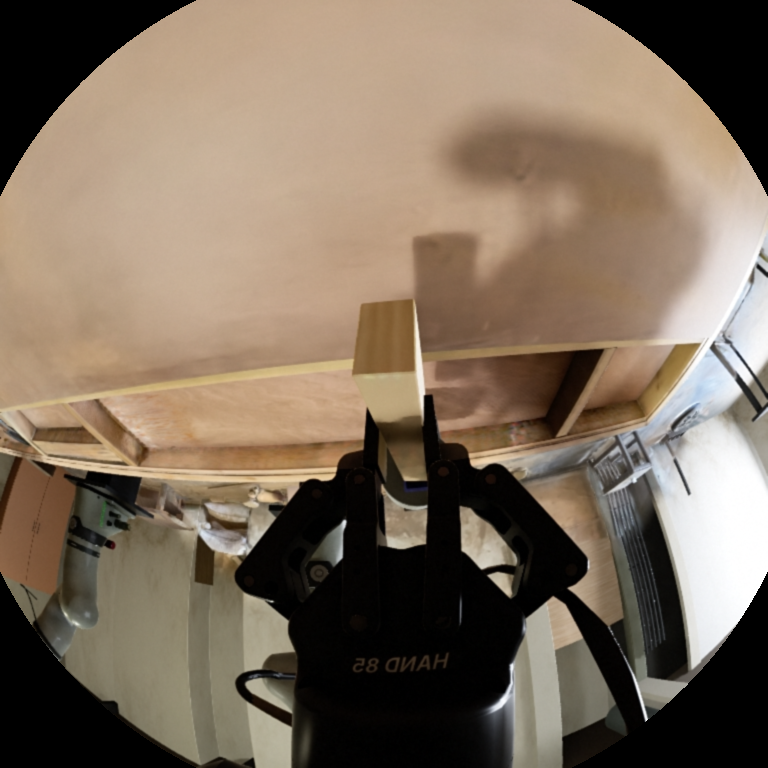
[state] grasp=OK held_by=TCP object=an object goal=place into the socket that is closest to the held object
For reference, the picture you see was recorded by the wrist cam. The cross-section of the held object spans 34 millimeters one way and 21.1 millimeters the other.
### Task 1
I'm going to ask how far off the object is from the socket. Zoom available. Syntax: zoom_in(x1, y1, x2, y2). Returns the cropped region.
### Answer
zoom_in(350, 380, 470, 500)
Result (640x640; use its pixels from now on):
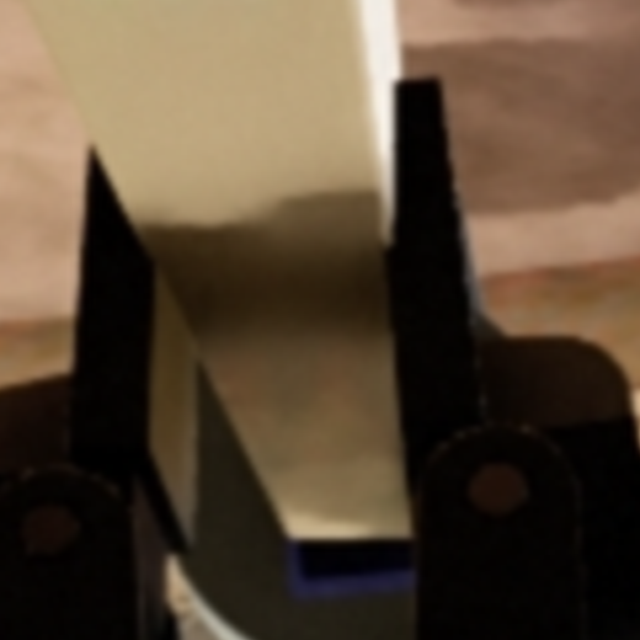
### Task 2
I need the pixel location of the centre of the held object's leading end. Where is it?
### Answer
(357, 433)
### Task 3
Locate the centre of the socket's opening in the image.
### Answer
(361, 469)
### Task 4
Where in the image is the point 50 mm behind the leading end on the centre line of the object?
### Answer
(332, 330)
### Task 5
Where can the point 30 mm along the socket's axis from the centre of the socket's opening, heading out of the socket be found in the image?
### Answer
(371, 429)
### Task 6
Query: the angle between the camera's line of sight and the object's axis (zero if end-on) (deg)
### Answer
16°
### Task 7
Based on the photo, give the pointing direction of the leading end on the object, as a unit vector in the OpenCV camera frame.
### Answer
[0.17, 0.51, 0.85]
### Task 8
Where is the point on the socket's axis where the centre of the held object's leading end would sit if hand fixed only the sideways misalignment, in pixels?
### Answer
(366, 449)
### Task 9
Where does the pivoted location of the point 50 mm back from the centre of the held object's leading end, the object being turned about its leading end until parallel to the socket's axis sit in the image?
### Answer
(376, 347)
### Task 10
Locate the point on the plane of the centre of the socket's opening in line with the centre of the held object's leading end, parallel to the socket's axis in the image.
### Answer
(353, 454)
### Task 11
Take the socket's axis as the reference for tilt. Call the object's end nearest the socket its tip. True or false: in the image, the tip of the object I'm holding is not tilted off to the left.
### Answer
True
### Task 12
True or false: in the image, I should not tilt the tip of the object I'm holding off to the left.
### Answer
False
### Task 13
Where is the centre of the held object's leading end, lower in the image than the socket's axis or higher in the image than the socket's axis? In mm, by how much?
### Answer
Higher, 2.6 mm
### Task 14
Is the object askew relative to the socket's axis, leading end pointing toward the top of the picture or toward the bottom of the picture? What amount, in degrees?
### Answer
Down, 3°
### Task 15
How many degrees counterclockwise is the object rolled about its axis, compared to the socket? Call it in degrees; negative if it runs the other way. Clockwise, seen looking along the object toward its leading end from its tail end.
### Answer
-5
